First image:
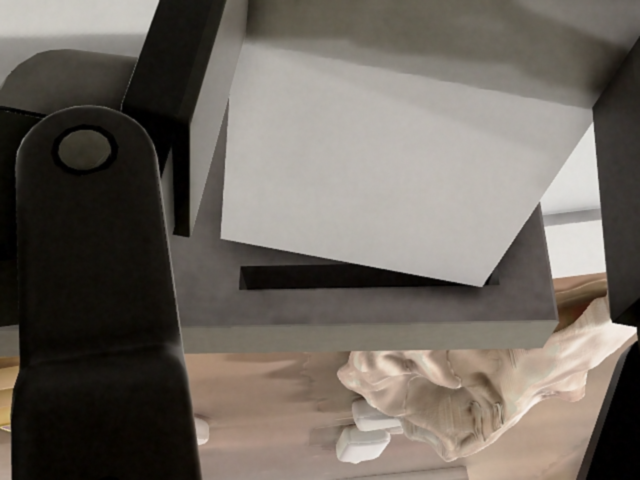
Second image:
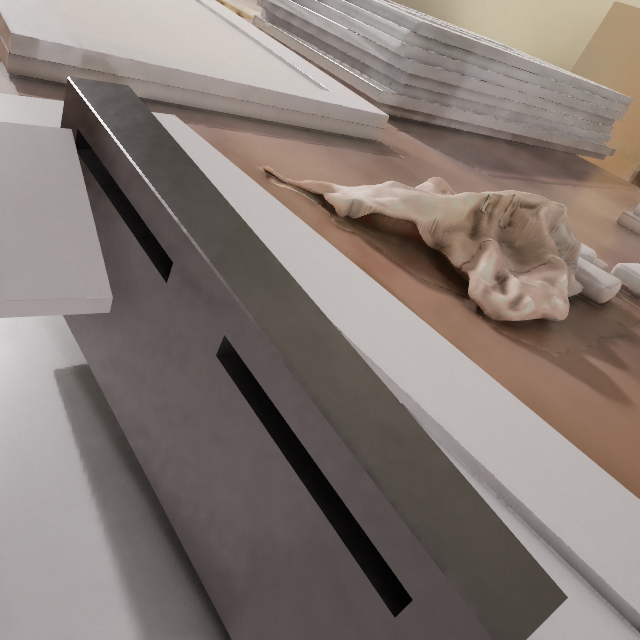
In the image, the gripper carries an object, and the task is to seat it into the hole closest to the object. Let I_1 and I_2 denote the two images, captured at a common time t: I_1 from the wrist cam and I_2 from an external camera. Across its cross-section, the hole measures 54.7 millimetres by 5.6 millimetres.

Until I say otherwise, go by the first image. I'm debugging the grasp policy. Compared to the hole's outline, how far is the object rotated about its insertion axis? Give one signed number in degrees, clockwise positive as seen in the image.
7.6°

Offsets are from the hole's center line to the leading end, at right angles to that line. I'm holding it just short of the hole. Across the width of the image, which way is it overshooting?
To the left.

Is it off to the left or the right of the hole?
left

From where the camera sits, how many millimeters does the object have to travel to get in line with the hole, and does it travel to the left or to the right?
3.1 mm, to the right

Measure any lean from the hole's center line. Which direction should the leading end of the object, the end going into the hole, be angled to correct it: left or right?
right

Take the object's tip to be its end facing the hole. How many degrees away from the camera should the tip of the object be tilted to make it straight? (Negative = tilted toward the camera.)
5.0°

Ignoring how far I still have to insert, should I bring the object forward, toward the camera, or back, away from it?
I should bring it forward.

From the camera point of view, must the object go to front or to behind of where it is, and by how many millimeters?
To front, 1.4 mm
